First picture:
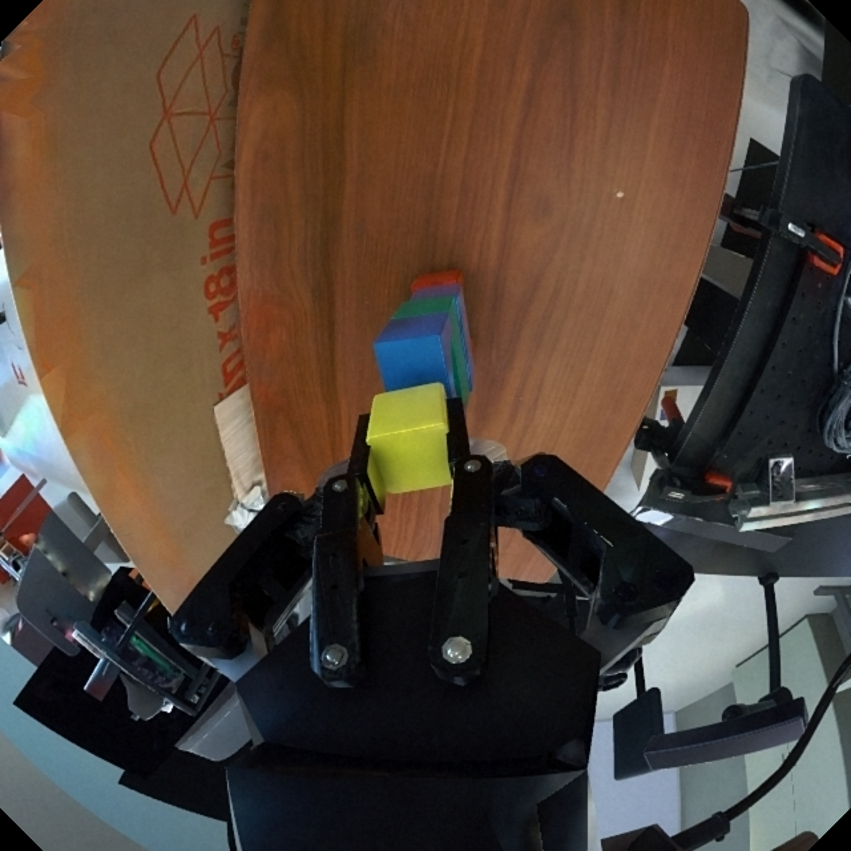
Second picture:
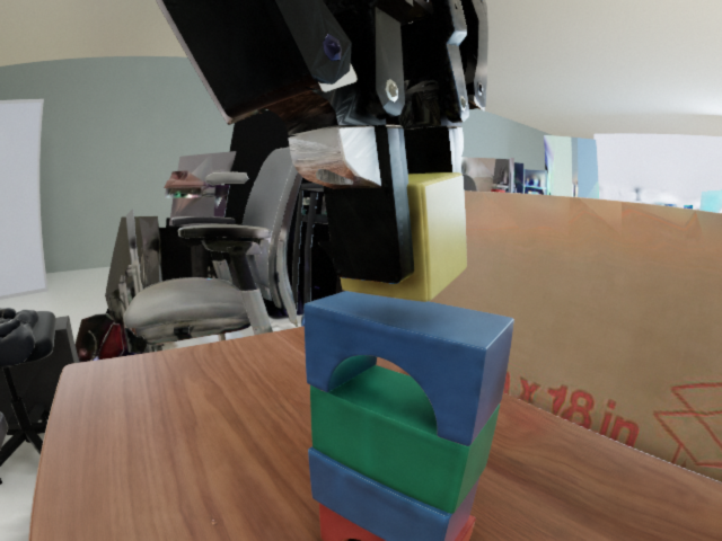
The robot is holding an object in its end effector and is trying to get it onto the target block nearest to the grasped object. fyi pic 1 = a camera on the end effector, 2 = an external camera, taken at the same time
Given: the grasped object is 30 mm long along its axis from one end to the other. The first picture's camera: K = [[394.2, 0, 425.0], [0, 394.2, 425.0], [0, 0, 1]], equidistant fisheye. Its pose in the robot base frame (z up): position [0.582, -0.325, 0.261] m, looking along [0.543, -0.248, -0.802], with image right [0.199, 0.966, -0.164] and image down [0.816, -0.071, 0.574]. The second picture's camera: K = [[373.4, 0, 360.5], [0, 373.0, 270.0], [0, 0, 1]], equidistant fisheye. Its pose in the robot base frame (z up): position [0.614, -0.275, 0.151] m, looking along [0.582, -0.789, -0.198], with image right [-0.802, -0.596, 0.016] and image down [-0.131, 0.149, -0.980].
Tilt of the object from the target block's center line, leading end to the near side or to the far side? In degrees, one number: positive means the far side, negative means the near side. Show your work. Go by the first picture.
Leading end at (416, 415)
20 mm back along its center line: (415, 445)
If it were straight, that would be at (406, 445)
The difference has a component of 2.0 px to the near side
At about 2.03 px/mm, that's 2.0 / 2.03 = 1.0 mm
Its tail end leans asin(1.0 / 20) = 3° that way, so its leading end points to the far side
=> 3
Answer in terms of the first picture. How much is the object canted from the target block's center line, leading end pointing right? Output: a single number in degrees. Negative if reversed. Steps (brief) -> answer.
Leading end at (416, 415)
20 mm back along its center line: (415, 445)
If it were straight, that would be at (406, 445)
The difference has a component of 8.9 px right
At about 2.65 px/mm, that's 8.9 / 2.65 = 3.4 mm
Its tail end leans asin(3.4 / 20) = 10° that way, so its leading end points left
=> -10
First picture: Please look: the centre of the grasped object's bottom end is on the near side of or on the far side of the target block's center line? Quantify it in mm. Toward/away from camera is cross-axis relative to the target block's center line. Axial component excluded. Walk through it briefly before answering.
The first picture: leading end at (416, 415), target block at (420, 402)
The second picture: leading end at (406, 279), target block at (406, 310)
Let g be the gap along the axis, d the offset away from the first picture's camera, and s the offset to the right in the first picture
s ≈ 0.1 mm
In the first picture it looks 5.9 mm out along the axis: 0.55 g + 0.83 d = 5.9
In the second picture it looks 9.3 mm out along the axis: 0.95 g + 0.25 d - 0.17 s = 9.3
Solving: g = 9.6 mm, d = 0.7 mm
=> 0.7 mm to the far side
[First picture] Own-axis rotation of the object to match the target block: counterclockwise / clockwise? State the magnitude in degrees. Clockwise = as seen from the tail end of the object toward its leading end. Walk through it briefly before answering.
Across its leading end, its midline runs from (382, 422) to (450, 409)
Matched to the target block, that would run from (382, 421) to (450, 409)
So it's rolled about 1° counterclockwise
=> 1° clockwise
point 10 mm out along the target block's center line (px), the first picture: (415, 415)
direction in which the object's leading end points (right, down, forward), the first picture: [-0.01, -0.58, 0.81]
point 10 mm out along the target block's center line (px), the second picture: (408, 278)
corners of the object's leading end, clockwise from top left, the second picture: (339, 291), (390, 261), (468, 268), (430, 305)
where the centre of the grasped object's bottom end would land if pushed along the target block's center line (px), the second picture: (405, 310)
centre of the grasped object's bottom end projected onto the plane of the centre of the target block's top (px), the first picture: (420, 403)
